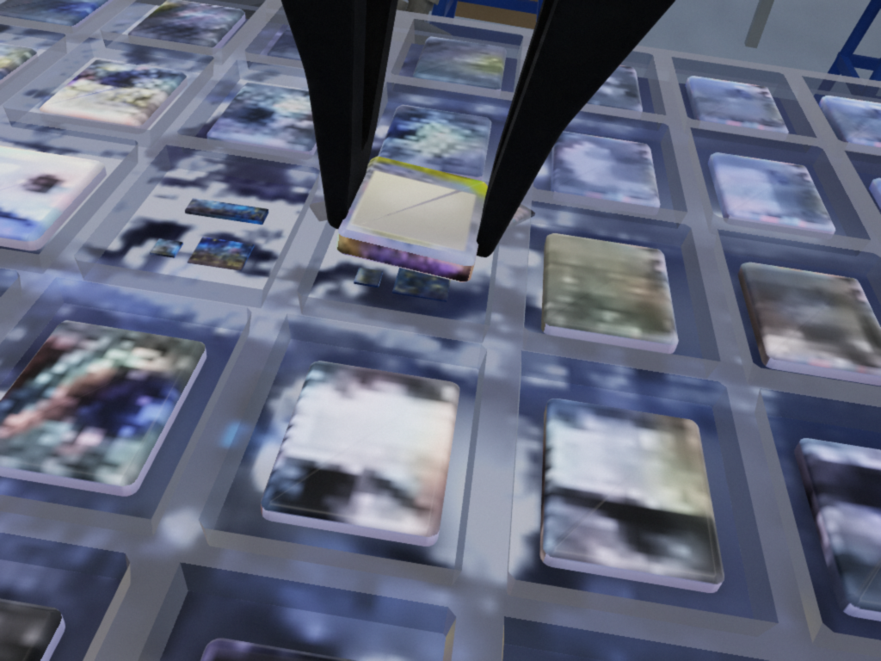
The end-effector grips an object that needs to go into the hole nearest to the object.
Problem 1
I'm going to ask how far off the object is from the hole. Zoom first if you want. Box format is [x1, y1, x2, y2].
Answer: [260, 70, 640, 450]
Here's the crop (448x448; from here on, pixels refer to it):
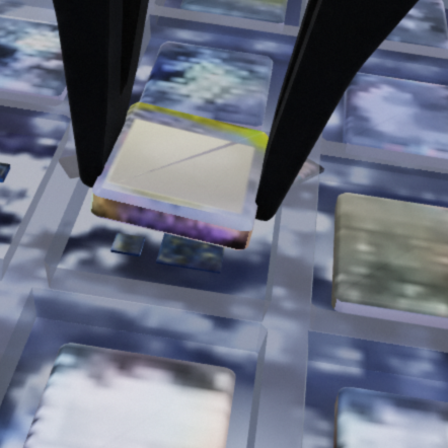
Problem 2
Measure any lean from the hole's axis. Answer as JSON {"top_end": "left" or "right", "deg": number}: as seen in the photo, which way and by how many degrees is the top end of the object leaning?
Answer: {"top_end": "right", "deg": 5}
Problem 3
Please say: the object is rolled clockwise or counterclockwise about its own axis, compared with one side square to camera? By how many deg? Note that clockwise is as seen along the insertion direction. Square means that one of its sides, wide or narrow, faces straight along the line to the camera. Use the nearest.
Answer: Clockwise, 3°
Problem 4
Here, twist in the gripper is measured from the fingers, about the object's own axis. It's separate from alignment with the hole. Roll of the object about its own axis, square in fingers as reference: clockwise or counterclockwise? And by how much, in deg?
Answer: 0°
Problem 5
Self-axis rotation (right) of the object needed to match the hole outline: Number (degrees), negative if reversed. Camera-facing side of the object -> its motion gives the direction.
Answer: 1
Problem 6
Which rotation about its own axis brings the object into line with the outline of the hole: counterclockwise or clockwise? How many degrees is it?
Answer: Counterclockwise, 1°
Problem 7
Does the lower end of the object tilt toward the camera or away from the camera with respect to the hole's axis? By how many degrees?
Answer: Toward, 1°
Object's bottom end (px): (183, 184)
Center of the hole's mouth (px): (178, 201)
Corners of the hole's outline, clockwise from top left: (103, 120), (289, 149), (271, 301), (40, 265)
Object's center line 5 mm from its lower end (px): (188, 159)
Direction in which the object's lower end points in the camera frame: [-0.19, 0.75, 0.63]
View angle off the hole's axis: 56°
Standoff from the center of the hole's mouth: 3 mm
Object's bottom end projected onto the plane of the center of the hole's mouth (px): (181, 199)
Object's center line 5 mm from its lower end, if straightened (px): (185, 159)
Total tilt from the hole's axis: 5°
